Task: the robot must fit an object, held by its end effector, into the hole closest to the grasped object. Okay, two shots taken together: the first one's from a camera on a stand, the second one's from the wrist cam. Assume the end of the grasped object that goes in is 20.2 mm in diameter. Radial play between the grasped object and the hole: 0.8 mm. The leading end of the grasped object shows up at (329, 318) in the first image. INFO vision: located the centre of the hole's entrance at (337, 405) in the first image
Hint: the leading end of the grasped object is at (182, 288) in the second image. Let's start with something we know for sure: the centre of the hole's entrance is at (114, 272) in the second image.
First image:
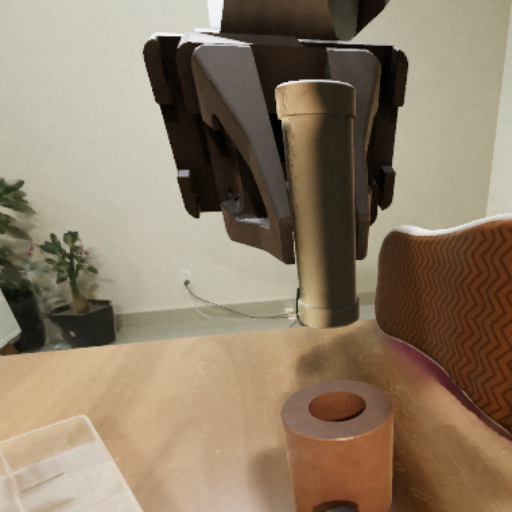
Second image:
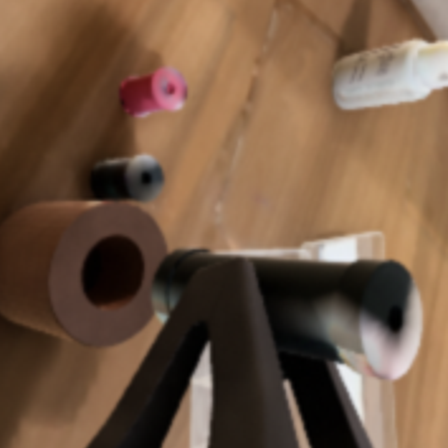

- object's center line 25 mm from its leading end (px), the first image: (324, 240)
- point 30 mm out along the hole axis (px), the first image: (332, 330)
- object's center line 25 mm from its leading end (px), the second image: (250, 298)
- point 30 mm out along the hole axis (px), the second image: (175, 280)
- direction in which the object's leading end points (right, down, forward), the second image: [-0.70, 0.14, 0.70]
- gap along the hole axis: 33.6 mm
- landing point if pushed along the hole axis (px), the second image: (112, 277)
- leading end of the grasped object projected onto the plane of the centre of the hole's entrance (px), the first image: (335, 403)
